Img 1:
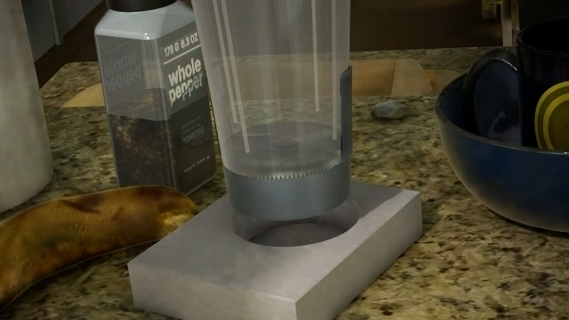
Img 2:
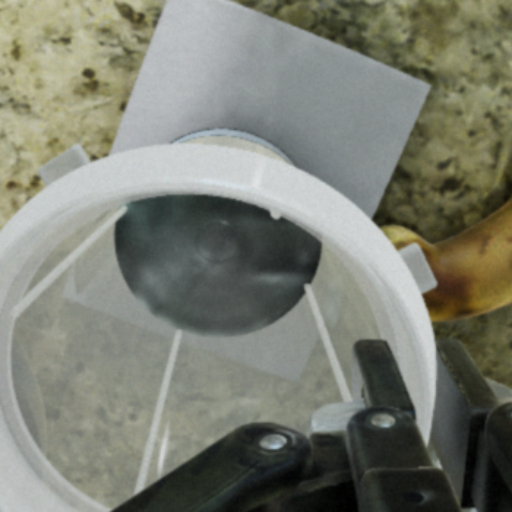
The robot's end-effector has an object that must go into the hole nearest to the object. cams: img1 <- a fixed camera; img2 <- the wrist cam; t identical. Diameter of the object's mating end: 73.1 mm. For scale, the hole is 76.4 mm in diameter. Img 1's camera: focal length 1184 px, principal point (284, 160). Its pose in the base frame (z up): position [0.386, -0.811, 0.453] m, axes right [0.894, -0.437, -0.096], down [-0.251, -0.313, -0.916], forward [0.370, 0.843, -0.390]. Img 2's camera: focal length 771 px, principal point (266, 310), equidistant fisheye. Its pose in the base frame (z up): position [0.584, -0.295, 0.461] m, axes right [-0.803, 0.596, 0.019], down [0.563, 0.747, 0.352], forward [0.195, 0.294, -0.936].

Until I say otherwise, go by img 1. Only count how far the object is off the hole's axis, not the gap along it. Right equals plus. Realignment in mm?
1.8 mm

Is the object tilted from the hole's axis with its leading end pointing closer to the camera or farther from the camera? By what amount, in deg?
1° closer

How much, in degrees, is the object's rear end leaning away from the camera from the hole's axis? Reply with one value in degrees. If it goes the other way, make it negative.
1

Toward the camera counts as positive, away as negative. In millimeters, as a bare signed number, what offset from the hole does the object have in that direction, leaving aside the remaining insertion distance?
4.4
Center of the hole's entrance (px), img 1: (295, 216)
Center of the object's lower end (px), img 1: (290, 195)
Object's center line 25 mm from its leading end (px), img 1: (286, 155)
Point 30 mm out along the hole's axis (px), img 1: (290, 169)
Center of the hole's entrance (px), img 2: (221, 220)
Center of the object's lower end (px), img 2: (221, 218)
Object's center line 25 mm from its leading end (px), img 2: (218, 235)
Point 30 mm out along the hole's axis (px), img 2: (218, 239)
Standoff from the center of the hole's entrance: 15.8 mm
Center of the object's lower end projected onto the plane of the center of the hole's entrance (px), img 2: (222, 209)
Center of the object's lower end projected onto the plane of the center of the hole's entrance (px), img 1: (292, 219)

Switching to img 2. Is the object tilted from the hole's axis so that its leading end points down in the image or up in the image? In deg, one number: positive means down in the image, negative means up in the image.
-1

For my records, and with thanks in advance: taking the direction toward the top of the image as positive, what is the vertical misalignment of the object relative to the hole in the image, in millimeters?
+4.7 mm

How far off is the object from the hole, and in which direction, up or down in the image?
4.7 mm up
